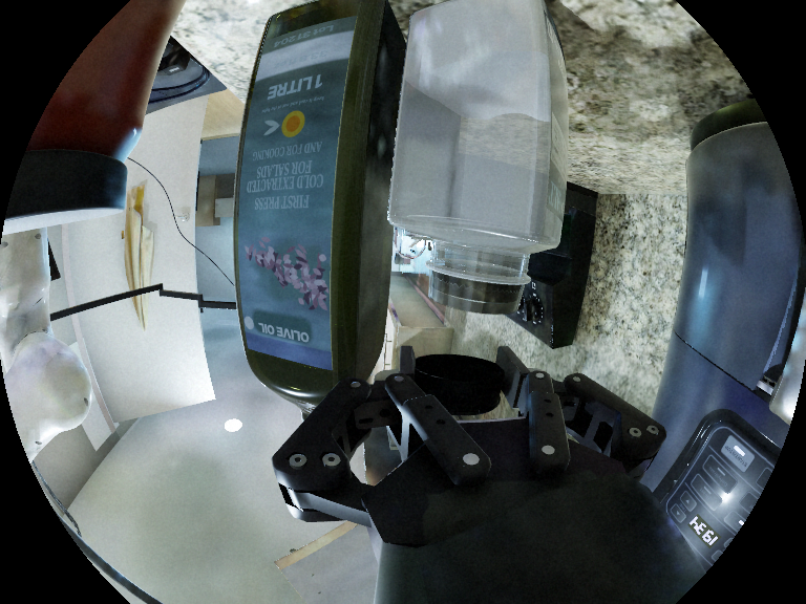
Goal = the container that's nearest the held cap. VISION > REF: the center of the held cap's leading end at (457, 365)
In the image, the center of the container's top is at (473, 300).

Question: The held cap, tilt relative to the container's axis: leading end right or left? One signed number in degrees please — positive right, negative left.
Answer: -4

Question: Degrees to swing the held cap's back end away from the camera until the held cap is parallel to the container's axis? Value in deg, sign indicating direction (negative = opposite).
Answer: 11

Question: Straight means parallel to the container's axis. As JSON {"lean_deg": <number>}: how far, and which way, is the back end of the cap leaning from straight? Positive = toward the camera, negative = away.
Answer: {"lean_deg": 11}
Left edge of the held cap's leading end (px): (411, 360)
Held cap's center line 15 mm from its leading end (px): (454, 389)
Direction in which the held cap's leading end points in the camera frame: [0.07, -1.00, -0.07]
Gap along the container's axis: 39 mm
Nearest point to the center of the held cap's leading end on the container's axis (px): (462, 366)
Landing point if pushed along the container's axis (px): (468, 300)
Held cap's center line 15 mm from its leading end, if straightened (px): (453, 387)
